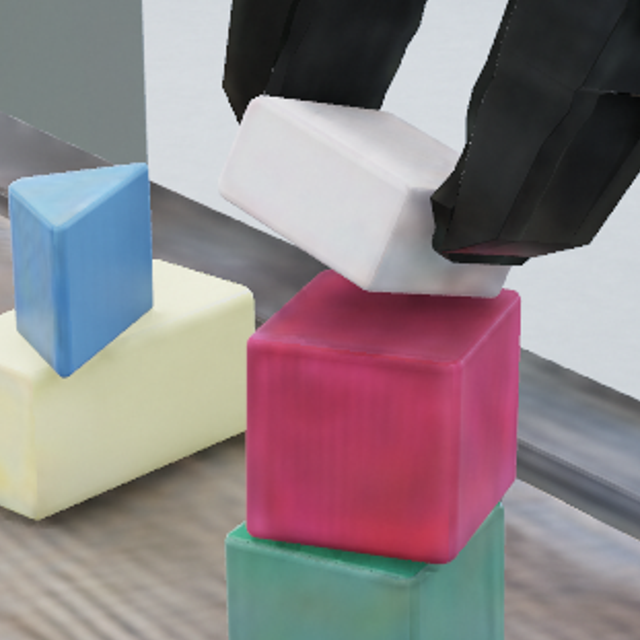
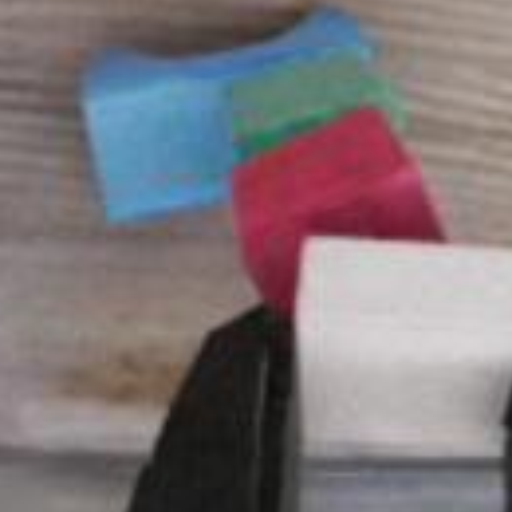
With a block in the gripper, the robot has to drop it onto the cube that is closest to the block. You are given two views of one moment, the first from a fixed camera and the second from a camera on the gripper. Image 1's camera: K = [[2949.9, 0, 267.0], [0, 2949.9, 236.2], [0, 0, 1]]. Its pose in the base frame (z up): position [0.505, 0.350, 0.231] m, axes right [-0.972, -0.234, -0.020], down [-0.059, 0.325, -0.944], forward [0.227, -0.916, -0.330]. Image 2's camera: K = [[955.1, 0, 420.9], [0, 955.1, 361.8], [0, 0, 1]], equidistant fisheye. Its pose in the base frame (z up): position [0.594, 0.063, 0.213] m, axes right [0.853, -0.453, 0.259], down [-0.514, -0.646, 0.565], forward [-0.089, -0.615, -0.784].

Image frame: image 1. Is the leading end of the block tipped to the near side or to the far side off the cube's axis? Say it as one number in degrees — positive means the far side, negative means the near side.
-4.4
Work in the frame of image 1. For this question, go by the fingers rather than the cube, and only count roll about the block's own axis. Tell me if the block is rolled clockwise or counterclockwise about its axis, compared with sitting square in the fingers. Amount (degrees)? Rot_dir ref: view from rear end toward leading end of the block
clockwise, 1.5 deg
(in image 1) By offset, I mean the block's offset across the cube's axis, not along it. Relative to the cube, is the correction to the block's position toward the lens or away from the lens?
Toward the lens
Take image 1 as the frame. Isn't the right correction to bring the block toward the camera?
Yes
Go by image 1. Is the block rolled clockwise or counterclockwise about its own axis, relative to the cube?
clockwise
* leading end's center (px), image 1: (355, 247)
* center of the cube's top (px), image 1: (385, 311)
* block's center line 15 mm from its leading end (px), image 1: (397, 146)
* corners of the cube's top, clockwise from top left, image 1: (241, 337), (321, 263), (523, 286), (455, 364)
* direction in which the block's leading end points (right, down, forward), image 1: [-0.36, 0.90, 0.25]
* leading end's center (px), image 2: (406, 307)
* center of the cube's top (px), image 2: (362, 285)
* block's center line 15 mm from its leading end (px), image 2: (405, 390)
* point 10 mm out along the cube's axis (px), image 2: (376, 319)
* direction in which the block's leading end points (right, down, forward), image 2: [0.00, -0.80, 0.60]
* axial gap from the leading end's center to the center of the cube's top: 8.2 mm
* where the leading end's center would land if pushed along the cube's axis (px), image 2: (393, 279)
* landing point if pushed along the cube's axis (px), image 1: (356, 304)
